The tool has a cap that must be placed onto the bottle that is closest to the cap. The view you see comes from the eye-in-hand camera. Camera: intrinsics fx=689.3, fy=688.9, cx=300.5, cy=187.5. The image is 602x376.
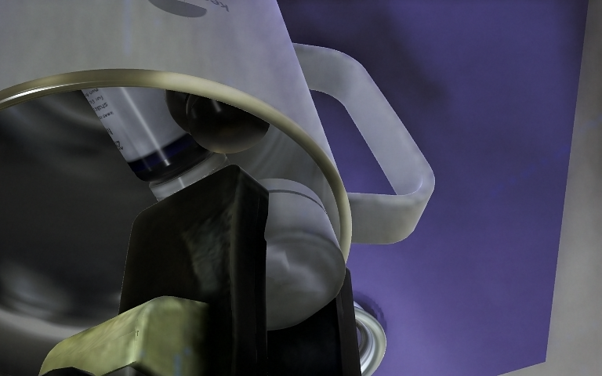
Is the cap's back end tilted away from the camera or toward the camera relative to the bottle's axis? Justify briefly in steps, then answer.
Leading end at (263,228)
10 mm back along its center line: (276,270)
If it were straight, that would be at (272,273)
The difference has a component of 2.2 px toward the camera
At about 4.18 px/mm, that's 2.2 / 4.18 = 0.5 mm
Its back end leans asin(0.5 / 10) = 3° that way, so its leading end points away from the camera
So: Toward

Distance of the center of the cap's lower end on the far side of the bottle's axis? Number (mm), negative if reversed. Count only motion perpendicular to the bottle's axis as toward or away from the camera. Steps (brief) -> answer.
Leading end at (263,228), bottle at (230,121)
Gap along the axis ≈ 28.4 mm
Pushed straight on, it lands at (240,126)
Its miss has a component of 7.0 px away from the camera
Scale that way ≈ 4.11 px/mm
Offset = 7.0 / 4.11 = 1.7 mm
So: 1.7

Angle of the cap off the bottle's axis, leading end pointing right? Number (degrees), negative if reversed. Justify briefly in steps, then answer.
Leading end at (263,228)
10 mm back along its center line: (276,270)
If it were straight, that would be at (272,273)
The difference has a component of 3.8 px right
At about 6.45 px/mm, that's 3.8 / 6.45 = 0.6 mm
Its back end leans asin(0.6 / 10) = 3° that way, so its leading end points left
So: -3

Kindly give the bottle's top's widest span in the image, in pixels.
83 px

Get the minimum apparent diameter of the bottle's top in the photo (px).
66 px

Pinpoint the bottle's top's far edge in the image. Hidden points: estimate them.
(236,152)

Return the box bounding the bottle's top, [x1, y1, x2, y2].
[188, 86, 271, 153]

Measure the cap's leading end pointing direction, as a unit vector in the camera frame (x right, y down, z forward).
[-0.25, -0.61, 0.75]
